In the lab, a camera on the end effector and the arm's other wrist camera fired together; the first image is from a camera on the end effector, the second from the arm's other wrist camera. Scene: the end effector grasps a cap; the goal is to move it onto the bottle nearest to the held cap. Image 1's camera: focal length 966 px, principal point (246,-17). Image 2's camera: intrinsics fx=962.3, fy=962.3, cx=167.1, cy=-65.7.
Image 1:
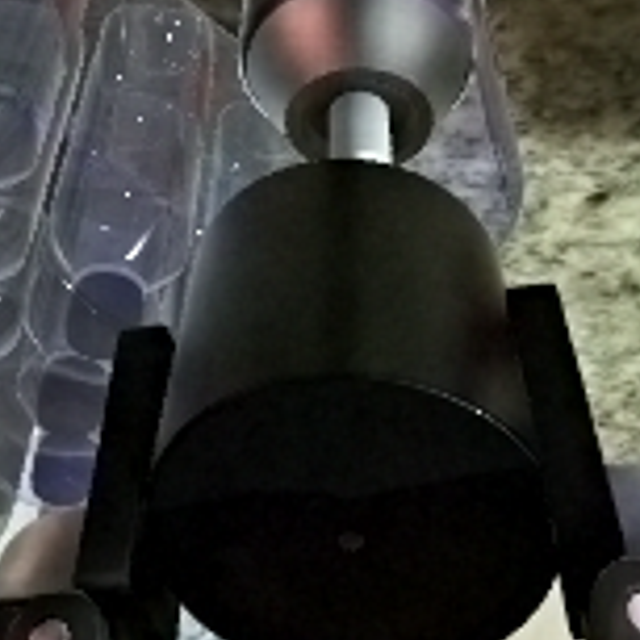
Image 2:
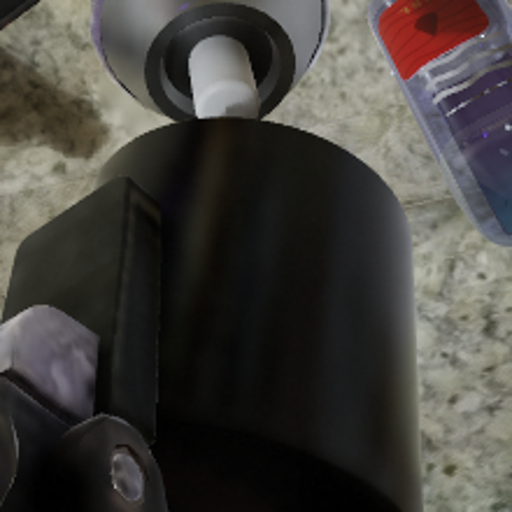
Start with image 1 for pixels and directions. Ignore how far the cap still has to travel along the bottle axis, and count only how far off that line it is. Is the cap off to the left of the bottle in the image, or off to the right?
It's off to the left.
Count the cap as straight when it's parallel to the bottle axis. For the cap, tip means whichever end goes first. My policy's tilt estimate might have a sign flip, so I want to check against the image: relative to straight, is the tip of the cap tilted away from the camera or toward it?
The tip is tilted away from the camera.
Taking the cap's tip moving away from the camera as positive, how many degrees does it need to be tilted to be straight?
-15.9°
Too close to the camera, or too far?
Too close.
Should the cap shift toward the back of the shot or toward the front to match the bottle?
Toward the back
